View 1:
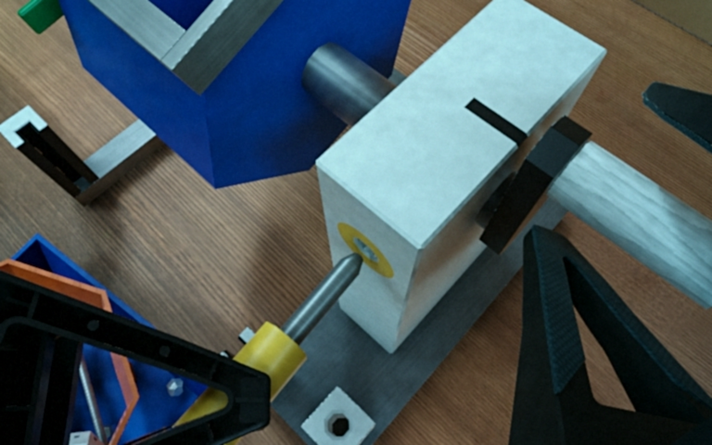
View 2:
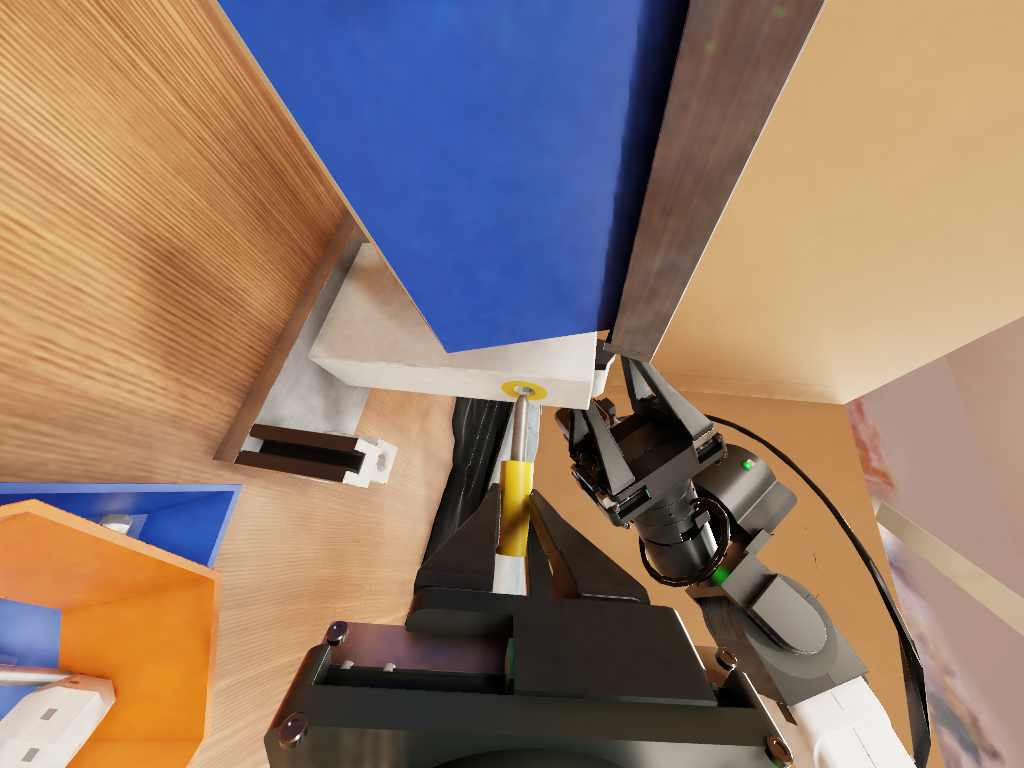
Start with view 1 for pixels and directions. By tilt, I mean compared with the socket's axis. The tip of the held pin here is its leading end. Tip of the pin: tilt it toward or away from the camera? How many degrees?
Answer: Toward, 5°
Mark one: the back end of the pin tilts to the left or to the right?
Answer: right
